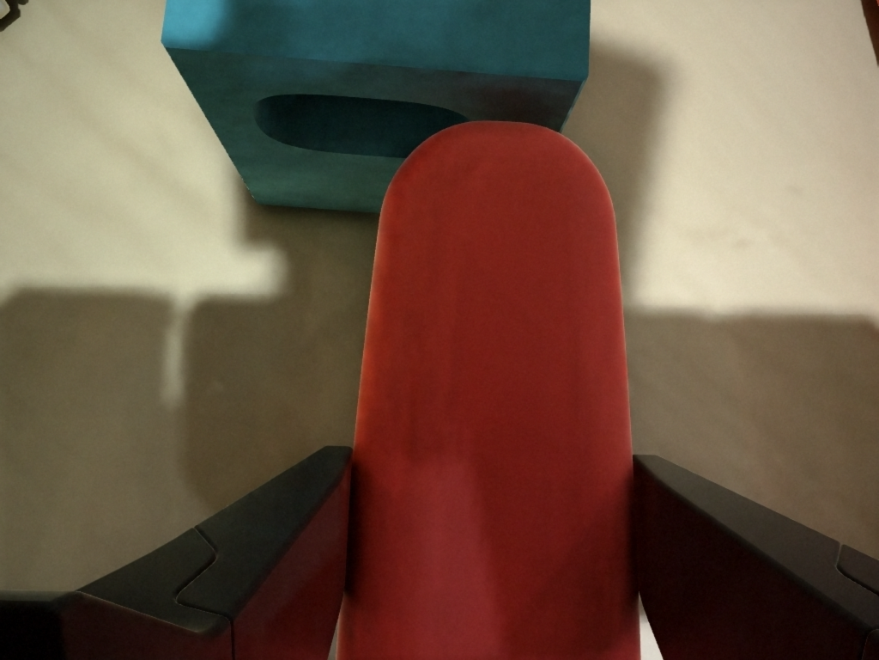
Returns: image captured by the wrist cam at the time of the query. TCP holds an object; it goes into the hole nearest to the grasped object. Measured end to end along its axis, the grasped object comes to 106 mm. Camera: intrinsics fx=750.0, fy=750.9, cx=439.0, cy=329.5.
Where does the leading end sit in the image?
(498,131)
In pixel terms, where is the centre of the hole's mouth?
(365,129)
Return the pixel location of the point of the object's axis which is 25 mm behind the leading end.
(494,295)
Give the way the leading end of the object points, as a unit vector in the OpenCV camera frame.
[0.03, -0.99, 0.12]
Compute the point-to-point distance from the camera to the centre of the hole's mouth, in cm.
12.8 cm
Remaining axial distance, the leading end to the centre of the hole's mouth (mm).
3.5 mm
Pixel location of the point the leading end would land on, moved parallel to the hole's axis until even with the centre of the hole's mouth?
(499,110)
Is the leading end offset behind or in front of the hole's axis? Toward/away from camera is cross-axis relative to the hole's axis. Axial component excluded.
in front
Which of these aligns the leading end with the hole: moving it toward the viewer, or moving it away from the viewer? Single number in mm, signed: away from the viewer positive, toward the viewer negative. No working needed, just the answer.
+10.6
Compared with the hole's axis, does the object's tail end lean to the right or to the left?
right
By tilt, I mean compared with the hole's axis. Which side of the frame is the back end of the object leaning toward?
Right
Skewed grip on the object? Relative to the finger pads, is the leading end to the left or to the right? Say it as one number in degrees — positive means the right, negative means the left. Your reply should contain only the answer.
0
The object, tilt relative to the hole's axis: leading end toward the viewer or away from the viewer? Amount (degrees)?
3 degrees toward
